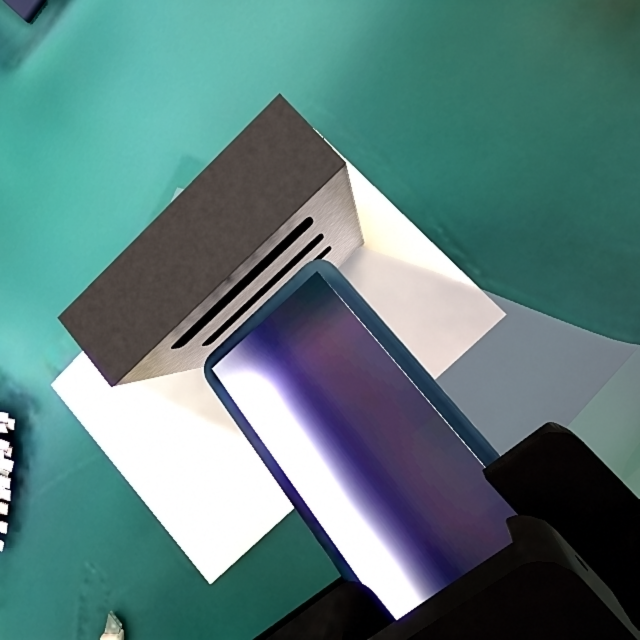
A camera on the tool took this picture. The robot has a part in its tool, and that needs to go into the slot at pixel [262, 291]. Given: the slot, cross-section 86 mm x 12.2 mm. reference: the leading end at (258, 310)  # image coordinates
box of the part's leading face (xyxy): [201, 256, 316, 360]
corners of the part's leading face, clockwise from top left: (201, 360), (311, 256), (316, 260), (210, 359)
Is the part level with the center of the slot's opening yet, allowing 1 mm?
no
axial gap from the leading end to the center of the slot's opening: 10.7 mm
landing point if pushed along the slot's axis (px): (244, 294)
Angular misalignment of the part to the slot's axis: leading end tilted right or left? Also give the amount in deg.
right, 2.6 deg
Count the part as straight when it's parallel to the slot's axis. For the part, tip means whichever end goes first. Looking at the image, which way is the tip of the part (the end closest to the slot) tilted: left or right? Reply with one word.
right
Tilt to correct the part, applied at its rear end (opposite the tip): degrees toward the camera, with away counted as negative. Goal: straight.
-6.6°
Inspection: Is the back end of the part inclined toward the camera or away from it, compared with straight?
The back end is inclined 6.6° toward the camera.
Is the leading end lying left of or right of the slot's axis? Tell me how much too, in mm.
left, 7.9 mm
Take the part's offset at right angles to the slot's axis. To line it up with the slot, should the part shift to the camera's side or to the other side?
the other side
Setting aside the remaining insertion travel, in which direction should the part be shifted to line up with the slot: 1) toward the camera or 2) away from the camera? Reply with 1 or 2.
2
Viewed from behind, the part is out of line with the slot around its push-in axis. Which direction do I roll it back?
Clockwise
